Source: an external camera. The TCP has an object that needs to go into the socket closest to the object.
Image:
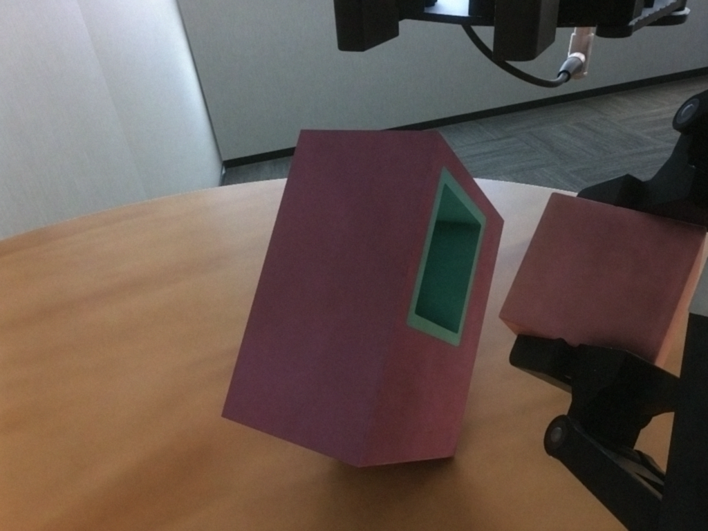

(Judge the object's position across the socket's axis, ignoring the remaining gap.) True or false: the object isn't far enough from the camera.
True

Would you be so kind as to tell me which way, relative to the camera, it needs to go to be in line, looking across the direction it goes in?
Away from the camera

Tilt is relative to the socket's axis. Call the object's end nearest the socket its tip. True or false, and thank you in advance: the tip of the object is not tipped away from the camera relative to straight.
False

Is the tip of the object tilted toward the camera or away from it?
away

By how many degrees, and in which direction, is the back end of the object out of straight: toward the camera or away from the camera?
3°, toward the camera

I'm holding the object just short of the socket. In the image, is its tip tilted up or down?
Up

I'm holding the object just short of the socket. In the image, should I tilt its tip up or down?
Down

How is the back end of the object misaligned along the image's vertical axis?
Tilted down
